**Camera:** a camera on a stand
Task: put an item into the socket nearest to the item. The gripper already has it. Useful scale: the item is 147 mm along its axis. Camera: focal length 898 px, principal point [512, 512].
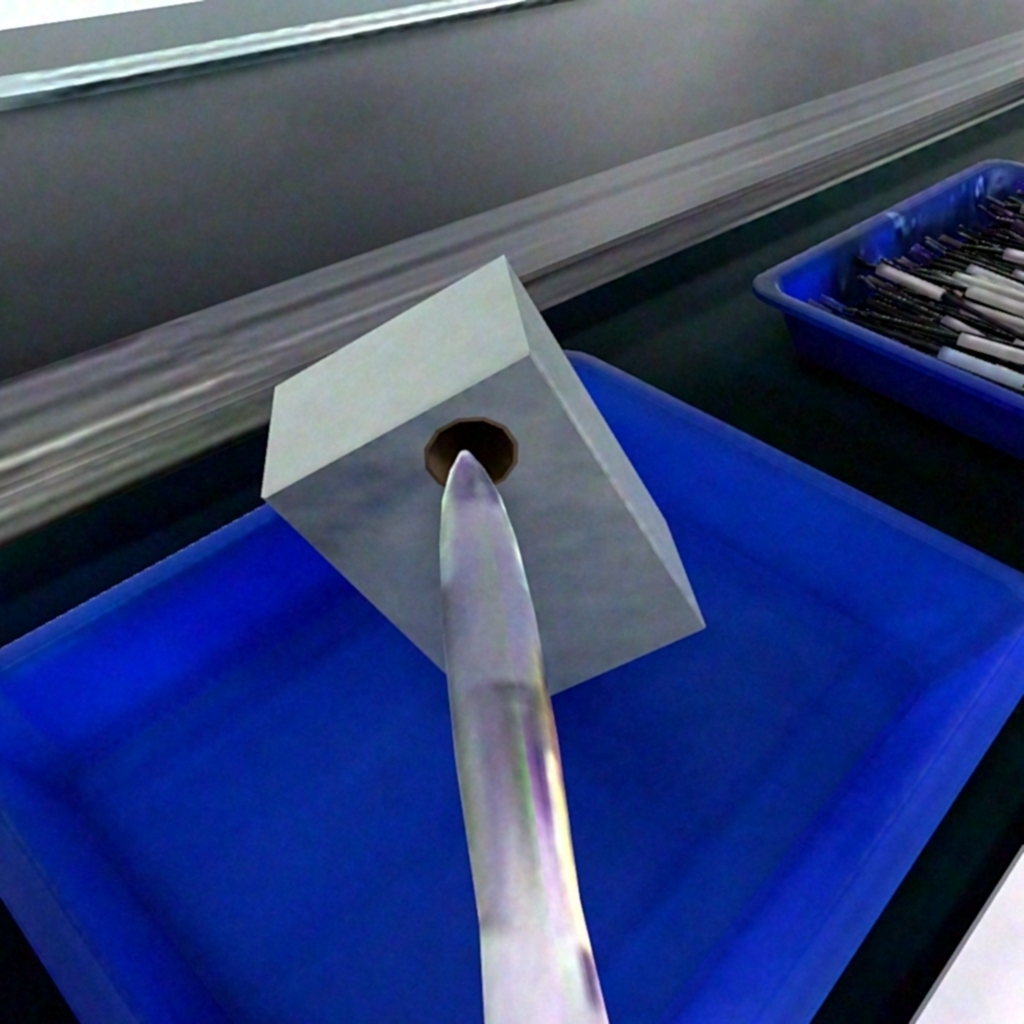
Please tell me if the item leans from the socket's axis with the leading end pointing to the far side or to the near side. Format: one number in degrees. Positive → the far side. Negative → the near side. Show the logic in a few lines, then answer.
If it were straight, the item would be seen about 38° from end-on
It's seen about 37° from end-on
Its rear end leans 38 - 37 = 1° to the near side, so its leading end points to the far side
So: 1

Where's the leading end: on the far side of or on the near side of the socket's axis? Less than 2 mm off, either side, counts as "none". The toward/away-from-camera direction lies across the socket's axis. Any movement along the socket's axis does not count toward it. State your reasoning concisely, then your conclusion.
Leading end at [464, 454], socket at [471, 455]
Gap along the axis ≈ 3.1 mm
Pushed straight in, it lands at [463, 444]
Its miss has a component of 12.2 px to the near side
Scale that way ≈ 4.13 px/mm
Offset = 12.2 / 4.13 = 3.0 mm
So: Near side

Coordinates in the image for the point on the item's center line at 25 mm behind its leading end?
[477, 542]

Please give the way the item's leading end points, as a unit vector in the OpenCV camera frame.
[-0.12, -0.64, 0.76]

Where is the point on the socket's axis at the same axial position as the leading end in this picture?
[473, 465]

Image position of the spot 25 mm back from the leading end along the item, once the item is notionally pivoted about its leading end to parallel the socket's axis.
[477, 545]
